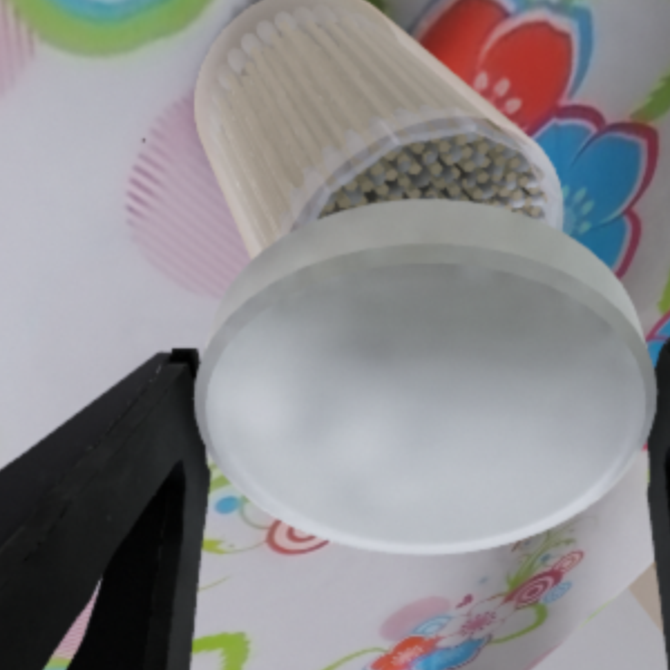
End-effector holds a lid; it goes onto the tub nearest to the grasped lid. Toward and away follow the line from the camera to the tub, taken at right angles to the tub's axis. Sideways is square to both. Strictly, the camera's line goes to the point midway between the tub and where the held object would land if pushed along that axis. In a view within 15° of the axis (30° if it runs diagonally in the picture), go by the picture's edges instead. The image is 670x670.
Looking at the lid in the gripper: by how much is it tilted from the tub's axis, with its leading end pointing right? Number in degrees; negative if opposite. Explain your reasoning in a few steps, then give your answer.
Leading end at (426, 383)
10 mm back along its center line: (428, 443)
If it were straight, that would be at (462, 437)
The difference has a component of 30.6 px left
At about 8.56 px/mm, that's 30.6 / 8.56 = 3.6 mm
Its tail end leans asin(3.6 / 10) = 21° that way, so its leading end points right
=> 21

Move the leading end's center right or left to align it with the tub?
right

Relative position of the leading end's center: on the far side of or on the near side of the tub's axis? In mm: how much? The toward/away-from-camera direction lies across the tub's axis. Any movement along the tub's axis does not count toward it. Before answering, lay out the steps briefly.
Leading end at (426, 383), tub at (430, 263)
Gap along the axis ≈ 32.0 mm
Pushed straight on, it lands at (340, 247)
Its miss has a component of 64.8 px to the near side
Scale that way ≈ 4.68 px/mm
Offset = 64.8 / 4.68 = 13.8 mm
=> 13.8 mm to the near side
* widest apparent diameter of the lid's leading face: 435 px
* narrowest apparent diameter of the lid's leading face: 308 px
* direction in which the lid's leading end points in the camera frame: [0.01, -0.49, 0.87]
